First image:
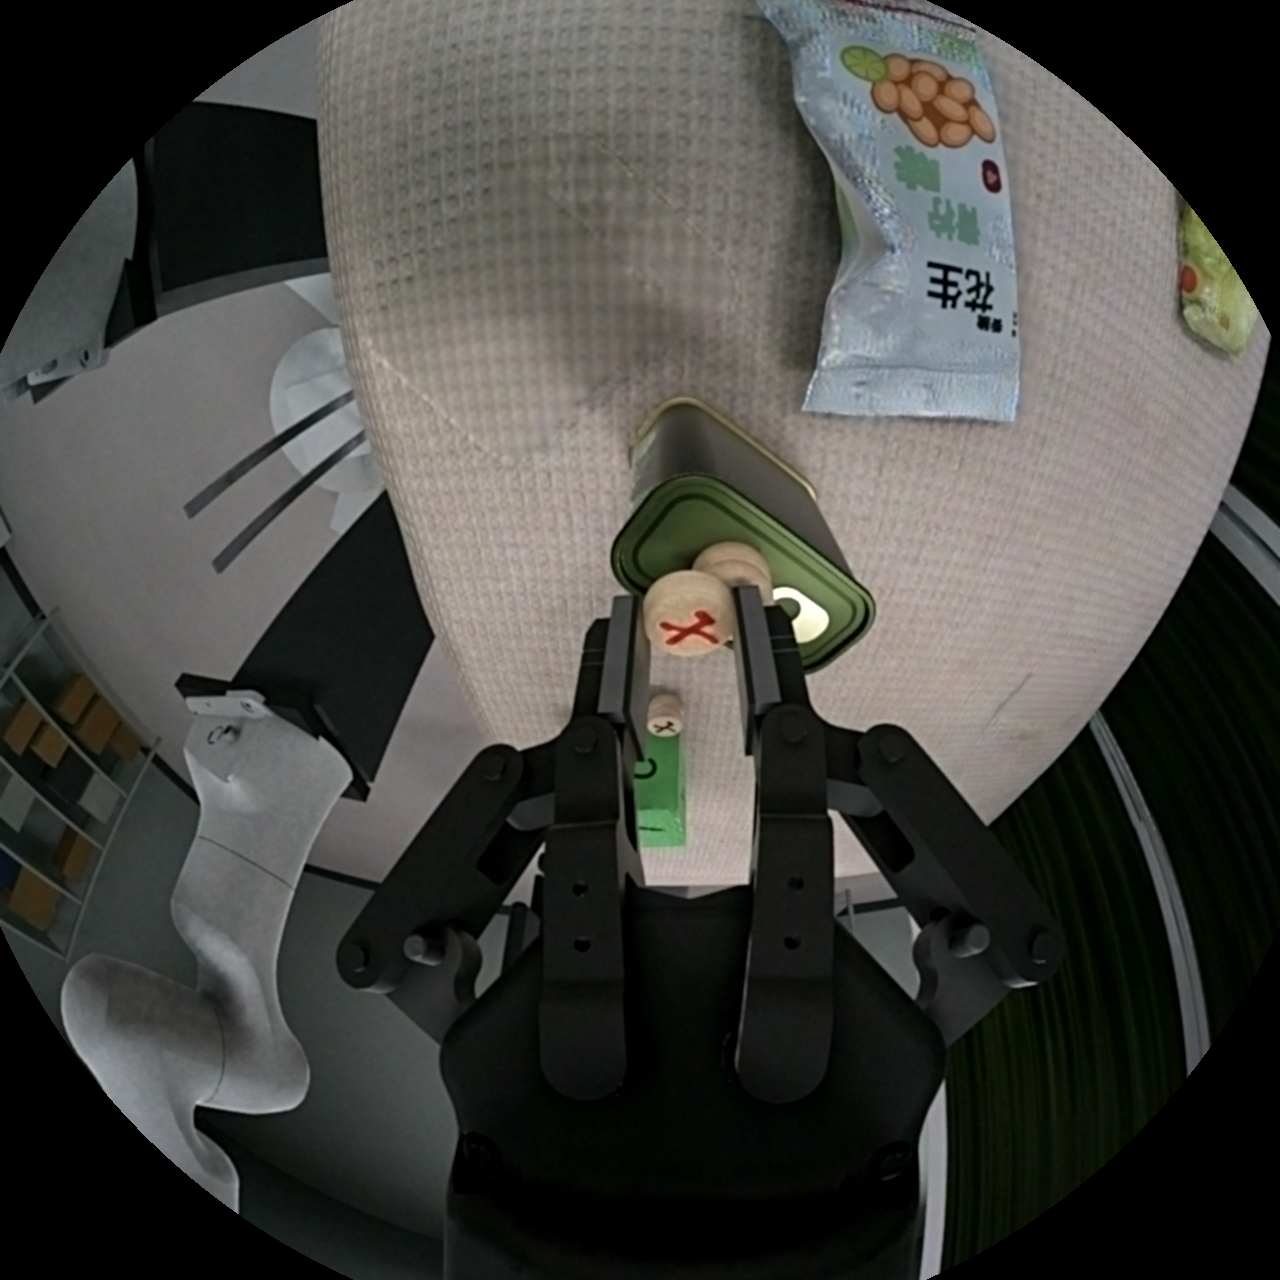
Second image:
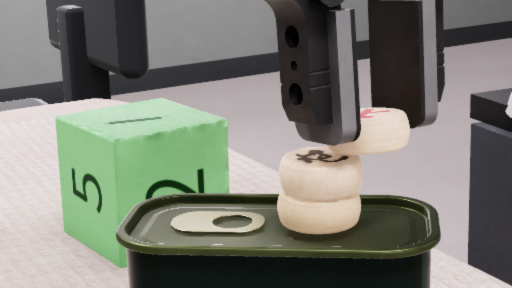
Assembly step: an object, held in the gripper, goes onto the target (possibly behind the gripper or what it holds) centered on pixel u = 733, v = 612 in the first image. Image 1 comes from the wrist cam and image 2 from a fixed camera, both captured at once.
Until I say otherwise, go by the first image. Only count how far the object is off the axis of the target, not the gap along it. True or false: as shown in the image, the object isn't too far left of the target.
False

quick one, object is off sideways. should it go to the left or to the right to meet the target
to the right

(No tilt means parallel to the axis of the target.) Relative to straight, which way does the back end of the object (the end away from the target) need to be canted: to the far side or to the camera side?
Camera side

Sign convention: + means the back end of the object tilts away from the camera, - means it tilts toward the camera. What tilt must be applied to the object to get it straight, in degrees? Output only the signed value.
-5

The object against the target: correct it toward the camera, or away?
away

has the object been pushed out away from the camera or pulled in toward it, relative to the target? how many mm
pulled in toward the camera, 7 mm

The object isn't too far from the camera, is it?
No, it isn't.
